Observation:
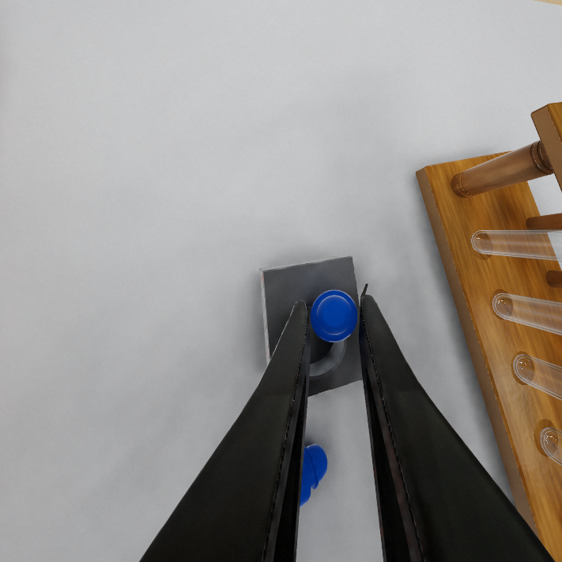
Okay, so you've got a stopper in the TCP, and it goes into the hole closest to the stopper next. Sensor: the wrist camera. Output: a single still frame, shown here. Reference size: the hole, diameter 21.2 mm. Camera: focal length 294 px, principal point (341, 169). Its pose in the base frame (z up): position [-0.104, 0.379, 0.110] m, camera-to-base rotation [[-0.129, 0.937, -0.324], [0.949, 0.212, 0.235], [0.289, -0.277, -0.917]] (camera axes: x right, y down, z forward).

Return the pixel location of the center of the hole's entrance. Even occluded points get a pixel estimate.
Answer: (315, 341)
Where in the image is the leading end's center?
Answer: (333, 315)
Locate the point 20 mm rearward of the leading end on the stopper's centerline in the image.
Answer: (334, 314)
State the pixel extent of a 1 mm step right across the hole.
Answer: 2.8
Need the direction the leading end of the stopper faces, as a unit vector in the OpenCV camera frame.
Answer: [-0.04, 0.46, 0.89]
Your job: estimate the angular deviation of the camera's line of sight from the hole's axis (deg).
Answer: 18 degrees
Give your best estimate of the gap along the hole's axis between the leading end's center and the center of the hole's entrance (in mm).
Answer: 4.0 mm
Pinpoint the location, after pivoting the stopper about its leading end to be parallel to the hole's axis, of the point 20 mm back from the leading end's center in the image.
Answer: (351, 327)
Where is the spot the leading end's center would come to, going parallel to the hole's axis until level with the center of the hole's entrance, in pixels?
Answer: (330, 313)
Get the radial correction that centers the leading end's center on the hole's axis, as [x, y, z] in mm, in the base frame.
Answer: [9.3, -4.3, 0.0]
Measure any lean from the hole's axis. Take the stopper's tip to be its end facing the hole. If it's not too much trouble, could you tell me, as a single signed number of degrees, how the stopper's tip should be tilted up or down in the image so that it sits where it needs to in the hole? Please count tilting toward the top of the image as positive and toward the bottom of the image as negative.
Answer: +10°
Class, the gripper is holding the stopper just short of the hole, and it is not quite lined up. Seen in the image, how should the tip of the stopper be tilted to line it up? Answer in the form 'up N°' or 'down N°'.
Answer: up 10°
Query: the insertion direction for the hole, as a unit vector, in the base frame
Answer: [0.00, 0.00, -1.00]
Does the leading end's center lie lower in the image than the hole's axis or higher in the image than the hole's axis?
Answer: higher
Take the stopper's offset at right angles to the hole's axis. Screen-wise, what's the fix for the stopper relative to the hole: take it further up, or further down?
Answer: Take it further down on the screen.
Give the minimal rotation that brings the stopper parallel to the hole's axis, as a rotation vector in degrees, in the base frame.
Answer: [-16, 8, 0]
